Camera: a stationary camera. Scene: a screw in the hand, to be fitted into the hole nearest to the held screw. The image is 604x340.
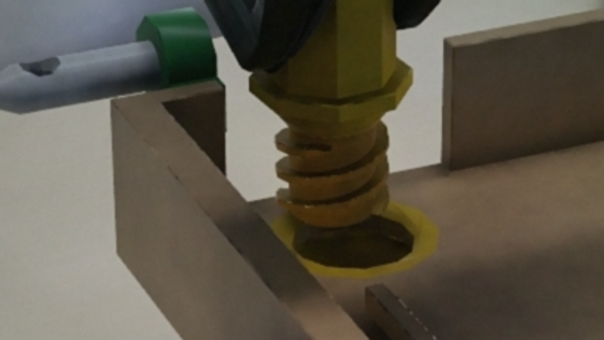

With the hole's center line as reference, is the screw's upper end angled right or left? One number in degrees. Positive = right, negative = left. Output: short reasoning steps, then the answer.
Lower end at [332, 207]
30 mm back along its center line: [330, 37]
If it were straight, that would be at [332, 37]
The difference has a component of 2.0 px left
At about 6.41 px/mm, that's 2.0 / 6.41 = 0.3 mm
Its upper end leans asin(0.3 / 30) = 1° that way, so its lower end points right
Answer: -1
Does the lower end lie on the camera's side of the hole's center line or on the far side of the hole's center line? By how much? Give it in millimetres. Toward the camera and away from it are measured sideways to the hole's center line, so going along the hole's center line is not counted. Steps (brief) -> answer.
Lower end at [332, 207], hole at [353, 236]
Gap along the axis ≈ 2.3 mm
Pushed straight in, it lands at [332, 220]
Its miss has a component of 15.9 px away from the camera
Scale that way ≈ 2.94 px/mm
Offset = 15.9 / 2.94 = 5.4 mm
Answer: 5.4 mm to the far side
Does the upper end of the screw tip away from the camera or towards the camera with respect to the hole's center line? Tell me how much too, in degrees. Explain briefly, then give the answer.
If it were straight, the screw would be seen about 62° from end-on
It's seen about 62° from end-on
Its upper end leans 62 - 62 = 0°
Answer: 0 degrees
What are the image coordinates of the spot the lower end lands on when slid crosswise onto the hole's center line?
[353, 223]
